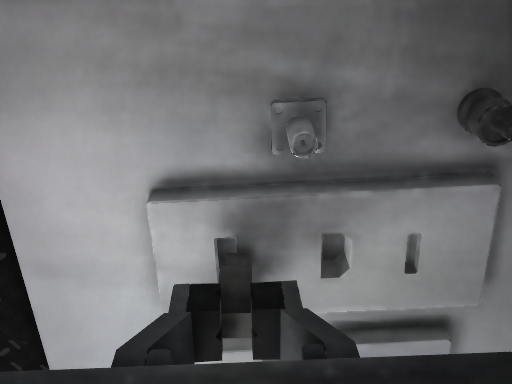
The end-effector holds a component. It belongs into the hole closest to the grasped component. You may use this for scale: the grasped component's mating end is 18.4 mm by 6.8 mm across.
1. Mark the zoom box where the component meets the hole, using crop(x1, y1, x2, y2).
crop(130, 180, 280, 330)
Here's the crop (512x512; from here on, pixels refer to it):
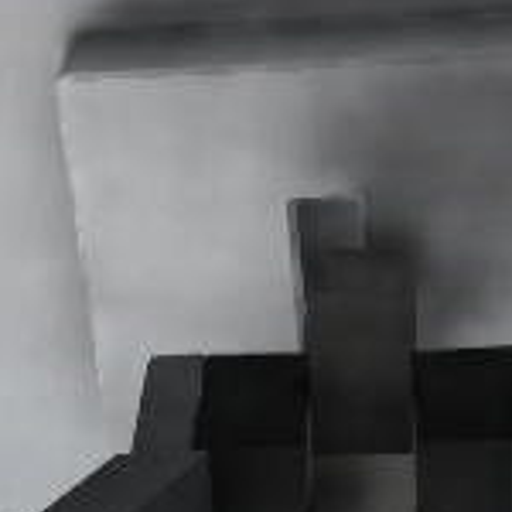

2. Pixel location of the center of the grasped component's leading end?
[365, 324]

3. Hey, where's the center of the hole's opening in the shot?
[330, 279]

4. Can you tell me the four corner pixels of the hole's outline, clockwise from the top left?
[286, 198], [362, 195], [373, 356], [300, 360]

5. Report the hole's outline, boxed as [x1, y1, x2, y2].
[286, 195, 373, 360]

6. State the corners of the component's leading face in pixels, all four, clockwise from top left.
[329, 248], [398, 247], [399, 396], [334, 397]

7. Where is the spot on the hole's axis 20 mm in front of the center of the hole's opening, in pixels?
[326, 403]

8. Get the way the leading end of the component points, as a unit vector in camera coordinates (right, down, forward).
[-0.03, -0.46, 0.89]

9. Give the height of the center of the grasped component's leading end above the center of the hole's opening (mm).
3 mm

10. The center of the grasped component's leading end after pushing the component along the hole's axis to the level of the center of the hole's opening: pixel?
[365, 308]

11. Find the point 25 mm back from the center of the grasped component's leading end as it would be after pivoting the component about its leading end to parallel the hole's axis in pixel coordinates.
[364, 490]

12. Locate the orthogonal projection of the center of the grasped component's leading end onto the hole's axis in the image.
[330, 295]

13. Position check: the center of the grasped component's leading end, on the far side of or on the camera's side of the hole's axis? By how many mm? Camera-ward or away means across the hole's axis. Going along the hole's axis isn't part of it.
far side, 3 mm

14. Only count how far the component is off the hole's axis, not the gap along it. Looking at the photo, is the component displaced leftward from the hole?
No

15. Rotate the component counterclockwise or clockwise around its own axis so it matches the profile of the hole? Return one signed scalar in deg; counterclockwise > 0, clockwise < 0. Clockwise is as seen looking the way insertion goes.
2

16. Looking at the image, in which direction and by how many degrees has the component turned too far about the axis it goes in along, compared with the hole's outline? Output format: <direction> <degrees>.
clockwise 2
